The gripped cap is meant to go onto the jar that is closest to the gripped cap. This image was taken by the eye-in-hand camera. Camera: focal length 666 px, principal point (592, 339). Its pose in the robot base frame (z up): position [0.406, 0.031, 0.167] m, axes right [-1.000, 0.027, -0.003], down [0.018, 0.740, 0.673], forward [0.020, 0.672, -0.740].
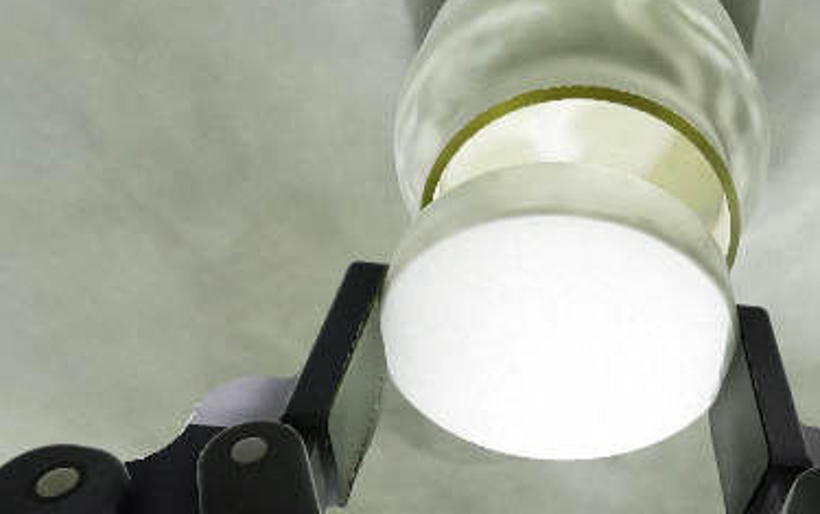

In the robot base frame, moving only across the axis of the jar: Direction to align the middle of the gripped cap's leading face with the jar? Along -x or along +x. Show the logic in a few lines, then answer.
Move right ≈ 3.0 mm, along [-1.00, 0.08, 0.00]
Move to the far side ≈ -10.9 mm, along [0.08, 1.00, 0.00]
x: 3.0 × -1.0 + -10.9 × 0.08 = -3.9 mm
Answer: -x

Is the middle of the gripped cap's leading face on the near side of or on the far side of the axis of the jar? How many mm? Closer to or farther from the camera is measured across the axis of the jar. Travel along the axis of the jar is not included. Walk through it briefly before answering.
Leading end at (561, 309), jar at (580, 246)
Gap along the axis ≈ 5.6 mm
Pushed straight on, it lands at (562, 291)
Its miss has a component of 46.1 px to the far side
Scale that way ≈ 4.23 px/mm
Offset = 46.1 / 4.23 = 10.9 mm
Answer: 10.9 mm to the far side

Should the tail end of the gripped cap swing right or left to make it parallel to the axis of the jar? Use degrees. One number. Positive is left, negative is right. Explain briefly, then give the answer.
Leading end at (561, 309)
10 mm back along its center line: (559, 348)
If it were straight, that would be at (559, 345)
The difference has a component of 0.0 px left
At about 5.57 px/mm, that's 0.0 / 5.57 = 0.0 mm
Its tail end leans asin(0.0 / 10) = 0° that way
Answer: 0

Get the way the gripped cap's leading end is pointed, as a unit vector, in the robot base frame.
[-0.01, -0.06, -1.00]

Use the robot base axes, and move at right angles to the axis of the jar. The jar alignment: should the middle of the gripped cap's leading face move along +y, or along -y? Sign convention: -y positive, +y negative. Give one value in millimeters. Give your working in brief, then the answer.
Move right ≈ 3.0 mm, along [-1.00, 0.08, 0.00]
Move to the far side ≈ -10.9 mm, along [0.08, 1.00, 0.00]
y: 3.0 × 0.08 + -10.9 × 1.0 = -10.7 mm
Answer: 10.7

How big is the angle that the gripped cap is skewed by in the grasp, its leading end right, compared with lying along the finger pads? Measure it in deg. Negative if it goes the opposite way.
0

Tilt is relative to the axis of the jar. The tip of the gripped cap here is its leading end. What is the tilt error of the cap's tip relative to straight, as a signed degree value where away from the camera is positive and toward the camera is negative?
-4°

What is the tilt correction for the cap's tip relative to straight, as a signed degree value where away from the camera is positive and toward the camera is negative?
+4°

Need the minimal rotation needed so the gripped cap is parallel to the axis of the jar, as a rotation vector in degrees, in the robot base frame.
[4, 0, 0]

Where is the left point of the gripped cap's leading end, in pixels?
(391, 302)

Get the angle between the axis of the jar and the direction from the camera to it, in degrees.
34

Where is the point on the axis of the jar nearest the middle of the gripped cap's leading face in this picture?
(579, 264)
